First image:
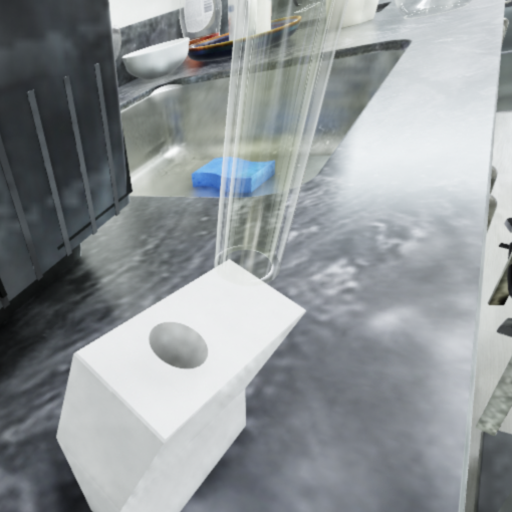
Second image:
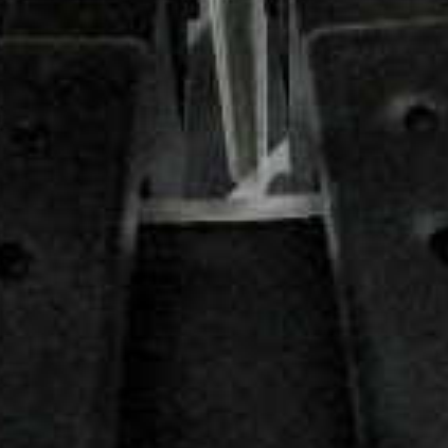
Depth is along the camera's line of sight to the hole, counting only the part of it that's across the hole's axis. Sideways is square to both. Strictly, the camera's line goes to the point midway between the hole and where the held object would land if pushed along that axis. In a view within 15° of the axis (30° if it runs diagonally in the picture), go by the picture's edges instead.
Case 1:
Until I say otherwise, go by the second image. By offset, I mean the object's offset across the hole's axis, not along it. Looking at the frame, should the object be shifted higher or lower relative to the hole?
Lower
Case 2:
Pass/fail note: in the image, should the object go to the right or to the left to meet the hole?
To the right
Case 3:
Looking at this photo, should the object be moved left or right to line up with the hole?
It should be moved right.
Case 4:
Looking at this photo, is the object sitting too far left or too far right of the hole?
It's sitting too far left.
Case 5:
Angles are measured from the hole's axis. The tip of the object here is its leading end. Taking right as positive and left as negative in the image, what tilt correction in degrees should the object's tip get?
19°
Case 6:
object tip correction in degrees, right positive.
19
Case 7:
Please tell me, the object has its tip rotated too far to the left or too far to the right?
Too far to the left.
